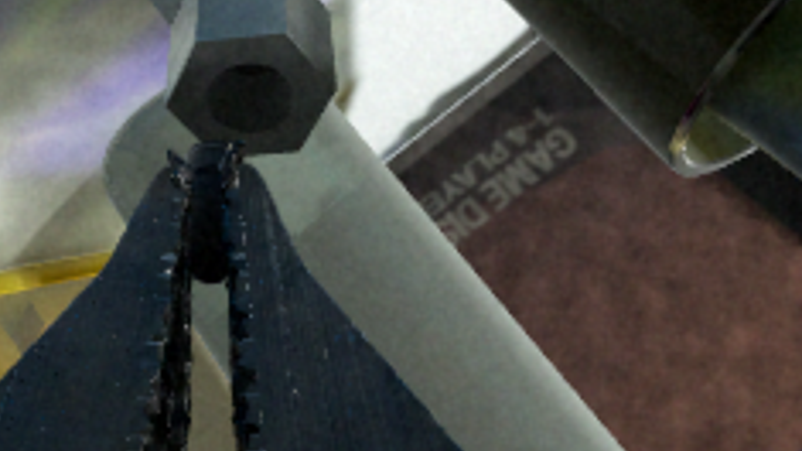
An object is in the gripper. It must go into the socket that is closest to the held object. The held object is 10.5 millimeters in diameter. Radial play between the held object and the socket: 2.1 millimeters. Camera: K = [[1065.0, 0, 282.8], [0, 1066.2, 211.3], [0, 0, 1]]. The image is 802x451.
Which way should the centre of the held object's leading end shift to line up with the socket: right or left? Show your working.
Leading end at (213, 167), socket at (250, 99)
Gap along the axis ≈ 8.8 mm
Pushed straight in, it lands at (214, 133)
Its miss has a component of 35.2 px left
Scale that way ≈ 5.88 px/mm
Offset = 35.2 / 5.88 = 6.0 mm
=> Right
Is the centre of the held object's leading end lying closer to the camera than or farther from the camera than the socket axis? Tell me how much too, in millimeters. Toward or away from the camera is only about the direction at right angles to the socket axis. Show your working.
Leading end at (213, 167), socket at (250, 99)
Gap along the axis ≈ 8.8 mm
Pushed straight in, it lands at (214, 133)
Its miss has a component of 35.4 px farther from the camera
Scale that way ≈ 4.63 px/mm
Offset = 35.4 / 4.63 = 7.6 mm
=> 7.6 mm farther
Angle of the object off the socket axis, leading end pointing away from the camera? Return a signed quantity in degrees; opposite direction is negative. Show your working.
Leading end at (213, 167)
20 mm back along its center line: (210, 235)
If it were straight, that would be at (210, 253)
The difference has a component of 16.6 px closer to the camera
At about 4.64 px/mm, that's 16.6 / 4.64 = 3.6 mm
Its back end leans asin(3.6 / 20) = 10° that way, so its leading end points farther from the camera
=> 10
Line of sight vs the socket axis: 37°
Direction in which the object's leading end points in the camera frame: [-0.03, -0.55, 0.84]
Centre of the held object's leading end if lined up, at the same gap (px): (250, 132)
